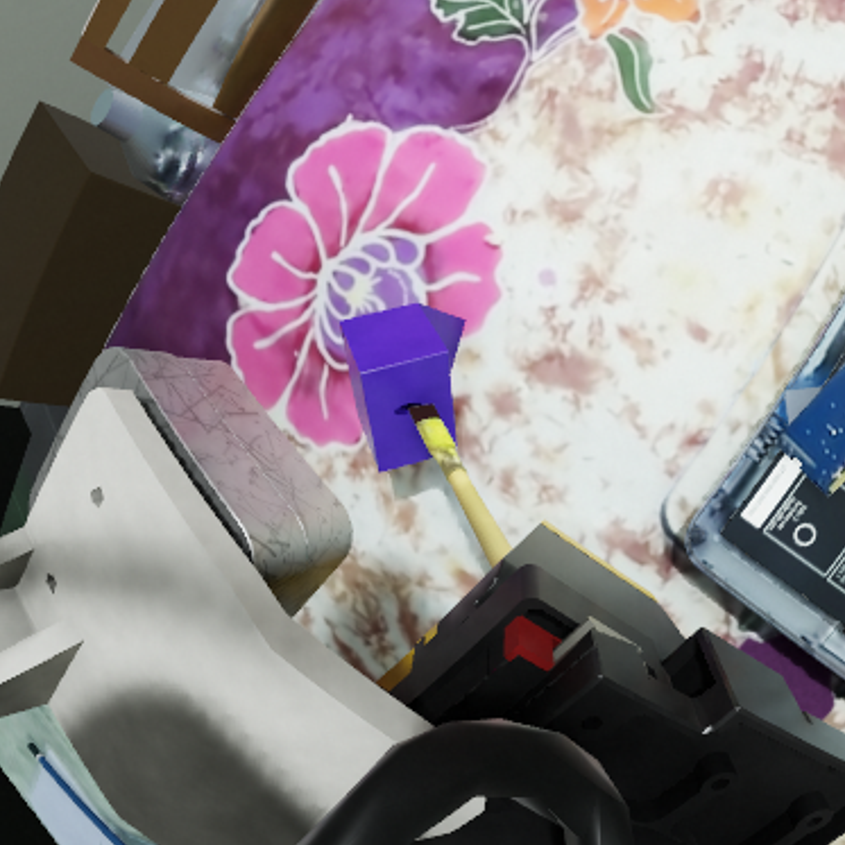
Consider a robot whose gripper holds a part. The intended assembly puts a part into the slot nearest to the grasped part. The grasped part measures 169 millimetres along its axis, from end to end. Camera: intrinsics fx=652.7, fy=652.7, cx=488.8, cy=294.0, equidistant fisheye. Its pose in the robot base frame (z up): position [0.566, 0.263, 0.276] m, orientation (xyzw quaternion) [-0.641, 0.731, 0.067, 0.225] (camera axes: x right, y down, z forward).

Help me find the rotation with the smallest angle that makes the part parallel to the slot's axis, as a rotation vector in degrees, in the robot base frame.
[0, -1, 0]
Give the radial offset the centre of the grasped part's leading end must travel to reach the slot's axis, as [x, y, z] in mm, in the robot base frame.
[-2.8, 3.7, 0.7]
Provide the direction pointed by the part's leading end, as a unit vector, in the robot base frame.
[0.64, 0.59, -0.50]
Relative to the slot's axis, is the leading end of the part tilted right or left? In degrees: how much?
0°
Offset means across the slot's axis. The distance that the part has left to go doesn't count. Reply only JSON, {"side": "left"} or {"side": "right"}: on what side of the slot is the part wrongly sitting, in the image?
{"side": "right"}
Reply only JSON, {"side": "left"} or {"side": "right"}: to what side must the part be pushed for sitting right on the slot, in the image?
{"side": "left"}
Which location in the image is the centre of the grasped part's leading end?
(420, 407)
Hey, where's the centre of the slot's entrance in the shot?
(408, 408)
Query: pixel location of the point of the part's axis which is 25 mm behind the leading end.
(441, 447)
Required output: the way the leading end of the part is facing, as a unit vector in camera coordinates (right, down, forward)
[-0.37, -0.42, 0.82]
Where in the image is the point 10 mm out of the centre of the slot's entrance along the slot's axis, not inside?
(416, 424)
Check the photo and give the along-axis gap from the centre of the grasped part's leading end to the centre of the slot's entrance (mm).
4
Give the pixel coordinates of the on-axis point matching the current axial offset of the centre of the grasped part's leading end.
(411, 415)
